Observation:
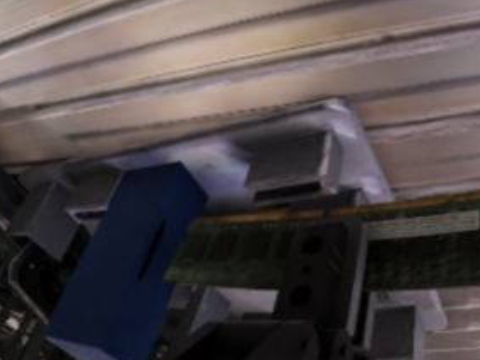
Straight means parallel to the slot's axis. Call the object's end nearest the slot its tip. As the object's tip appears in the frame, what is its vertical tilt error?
Tip tilted up

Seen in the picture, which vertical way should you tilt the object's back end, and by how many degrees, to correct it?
Up, 3°

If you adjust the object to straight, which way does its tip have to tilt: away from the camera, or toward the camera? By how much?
Toward the camera, 7 degrees
